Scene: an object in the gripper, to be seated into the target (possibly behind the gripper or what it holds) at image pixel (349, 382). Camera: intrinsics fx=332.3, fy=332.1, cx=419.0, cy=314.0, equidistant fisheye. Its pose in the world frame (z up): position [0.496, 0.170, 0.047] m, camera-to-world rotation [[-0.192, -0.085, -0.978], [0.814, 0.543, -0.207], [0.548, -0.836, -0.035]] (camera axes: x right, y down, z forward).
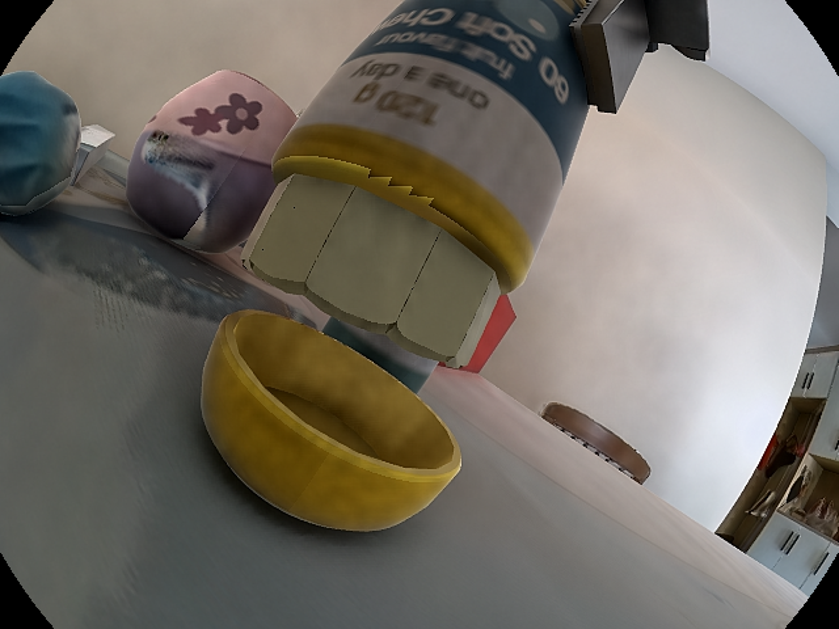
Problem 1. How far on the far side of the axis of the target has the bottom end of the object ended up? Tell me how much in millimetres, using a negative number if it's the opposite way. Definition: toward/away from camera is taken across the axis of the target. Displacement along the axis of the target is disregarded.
1.1

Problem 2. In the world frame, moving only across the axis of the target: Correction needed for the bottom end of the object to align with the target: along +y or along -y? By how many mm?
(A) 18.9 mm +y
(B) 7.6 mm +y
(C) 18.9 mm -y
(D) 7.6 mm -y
B

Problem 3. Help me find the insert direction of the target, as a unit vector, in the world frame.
[0.00, 0.00, -1.00]

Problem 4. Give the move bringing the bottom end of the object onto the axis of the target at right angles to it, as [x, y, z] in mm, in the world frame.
[-1.4, 7.6, 0.0]

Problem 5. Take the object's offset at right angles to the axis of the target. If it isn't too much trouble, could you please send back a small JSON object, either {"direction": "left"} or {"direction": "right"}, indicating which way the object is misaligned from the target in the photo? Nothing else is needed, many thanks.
{"direction": "left"}

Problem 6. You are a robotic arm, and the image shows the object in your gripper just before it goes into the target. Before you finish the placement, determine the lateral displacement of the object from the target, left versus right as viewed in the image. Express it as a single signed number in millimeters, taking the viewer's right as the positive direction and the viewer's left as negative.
-7.7 mm

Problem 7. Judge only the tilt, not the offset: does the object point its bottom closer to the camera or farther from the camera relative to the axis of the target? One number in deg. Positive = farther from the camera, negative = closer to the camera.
-6

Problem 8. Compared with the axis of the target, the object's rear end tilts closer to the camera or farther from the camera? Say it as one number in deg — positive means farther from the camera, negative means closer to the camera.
6

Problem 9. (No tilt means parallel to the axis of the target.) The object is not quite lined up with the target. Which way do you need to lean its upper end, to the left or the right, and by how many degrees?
To the right, 7°

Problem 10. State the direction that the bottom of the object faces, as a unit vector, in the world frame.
[0.06, 0.15, -0.99]

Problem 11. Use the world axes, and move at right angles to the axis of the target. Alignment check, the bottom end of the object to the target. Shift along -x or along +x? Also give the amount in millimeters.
1.4 mm -x
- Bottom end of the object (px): (350, 316)
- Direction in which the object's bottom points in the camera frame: [-0.43, 0.90, -0.05]
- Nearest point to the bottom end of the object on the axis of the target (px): (379, 336)
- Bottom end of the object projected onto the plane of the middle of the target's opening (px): (321, 363)
